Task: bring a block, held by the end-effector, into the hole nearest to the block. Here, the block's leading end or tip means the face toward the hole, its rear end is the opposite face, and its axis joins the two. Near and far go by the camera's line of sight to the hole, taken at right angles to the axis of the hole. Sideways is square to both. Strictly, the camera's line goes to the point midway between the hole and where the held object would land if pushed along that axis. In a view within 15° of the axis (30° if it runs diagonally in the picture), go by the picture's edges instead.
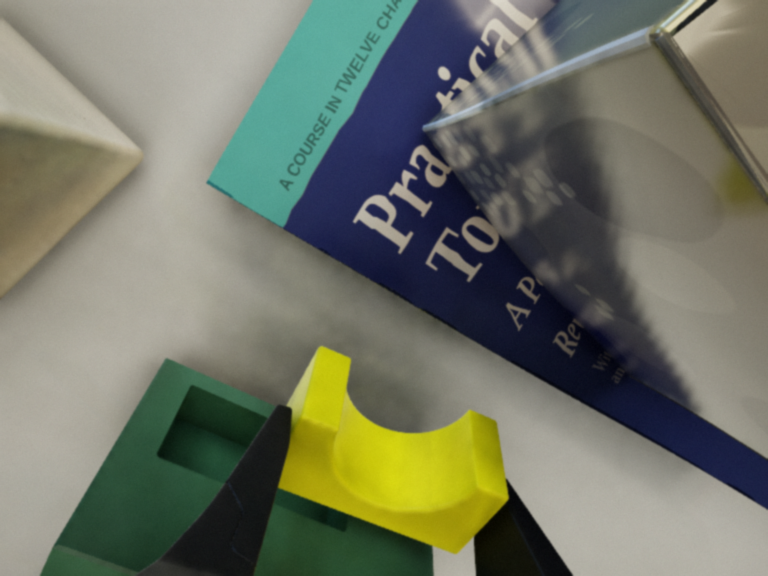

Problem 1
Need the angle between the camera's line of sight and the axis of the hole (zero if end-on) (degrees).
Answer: 44
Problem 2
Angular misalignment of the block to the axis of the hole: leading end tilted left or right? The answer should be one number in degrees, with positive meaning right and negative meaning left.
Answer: +3
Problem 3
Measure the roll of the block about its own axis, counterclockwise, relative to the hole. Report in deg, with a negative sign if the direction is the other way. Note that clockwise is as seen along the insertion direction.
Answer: -1
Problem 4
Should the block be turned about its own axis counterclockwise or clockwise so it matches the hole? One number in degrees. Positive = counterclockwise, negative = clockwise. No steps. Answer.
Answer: +1
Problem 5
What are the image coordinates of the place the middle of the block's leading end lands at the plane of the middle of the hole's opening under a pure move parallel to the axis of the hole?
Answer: (336, 516)
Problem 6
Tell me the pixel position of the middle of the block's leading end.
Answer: (367, 479)
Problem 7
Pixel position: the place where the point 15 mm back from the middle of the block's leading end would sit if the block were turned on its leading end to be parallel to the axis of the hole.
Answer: (392, 448)
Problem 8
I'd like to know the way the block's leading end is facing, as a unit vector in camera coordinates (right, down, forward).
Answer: [-0.44, 0.76, 0.48]
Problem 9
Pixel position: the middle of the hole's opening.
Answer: (265, 455)
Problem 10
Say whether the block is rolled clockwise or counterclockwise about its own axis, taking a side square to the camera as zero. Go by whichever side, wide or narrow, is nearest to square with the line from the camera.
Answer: counterclockwise
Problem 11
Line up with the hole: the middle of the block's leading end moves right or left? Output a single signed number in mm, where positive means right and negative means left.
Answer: -29
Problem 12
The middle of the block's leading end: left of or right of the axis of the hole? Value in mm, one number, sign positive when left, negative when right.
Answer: -29
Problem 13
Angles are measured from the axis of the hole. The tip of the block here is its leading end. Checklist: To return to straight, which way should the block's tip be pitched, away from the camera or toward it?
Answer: The tip should be pitched 2° toward the camera.
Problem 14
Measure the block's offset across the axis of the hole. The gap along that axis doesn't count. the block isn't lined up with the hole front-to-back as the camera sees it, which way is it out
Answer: forward, toward the camera
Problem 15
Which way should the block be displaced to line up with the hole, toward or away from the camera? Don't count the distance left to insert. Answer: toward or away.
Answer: away
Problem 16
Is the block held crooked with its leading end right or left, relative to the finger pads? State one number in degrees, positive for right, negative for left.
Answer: 0
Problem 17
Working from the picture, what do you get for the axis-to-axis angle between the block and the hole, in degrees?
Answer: 4
